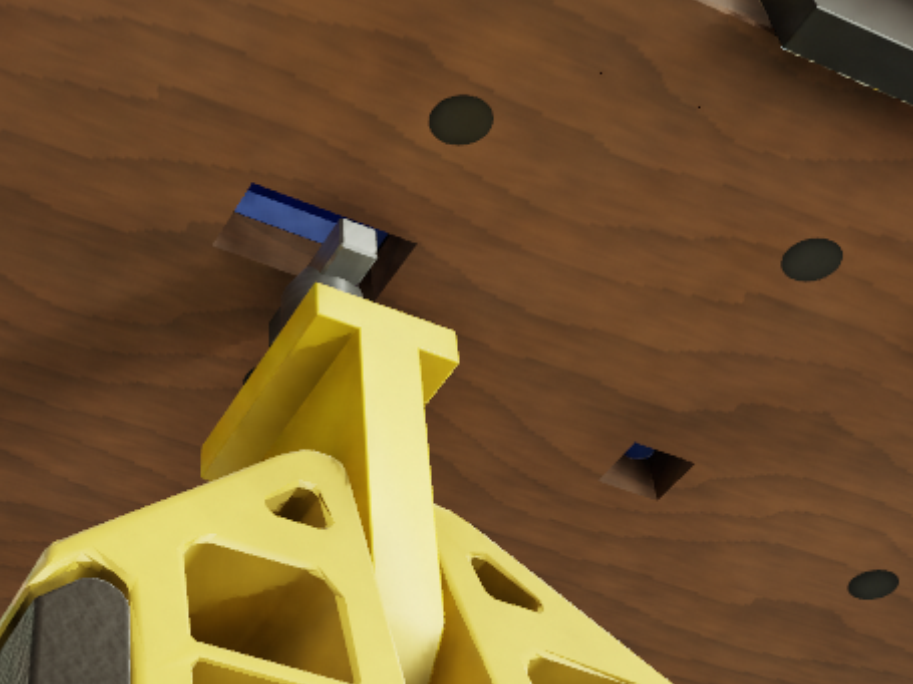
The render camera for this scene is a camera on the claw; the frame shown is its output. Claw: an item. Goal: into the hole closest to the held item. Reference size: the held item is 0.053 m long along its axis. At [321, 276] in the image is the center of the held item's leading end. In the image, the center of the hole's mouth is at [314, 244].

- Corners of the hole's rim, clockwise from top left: [252, 183], [415, 244], [373, 301], [213, 244]
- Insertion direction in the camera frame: [0.01, -0.61, 0.79]
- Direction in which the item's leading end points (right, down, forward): [0.00, -0.60, 0.80]
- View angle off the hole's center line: 43 deg
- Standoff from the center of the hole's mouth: 0.18 cm
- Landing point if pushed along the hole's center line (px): [320, 264]

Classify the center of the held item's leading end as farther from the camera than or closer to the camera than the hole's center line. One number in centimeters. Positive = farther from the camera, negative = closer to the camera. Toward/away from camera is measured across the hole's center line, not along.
0.27

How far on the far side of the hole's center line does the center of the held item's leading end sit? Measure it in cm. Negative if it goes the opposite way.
0.27
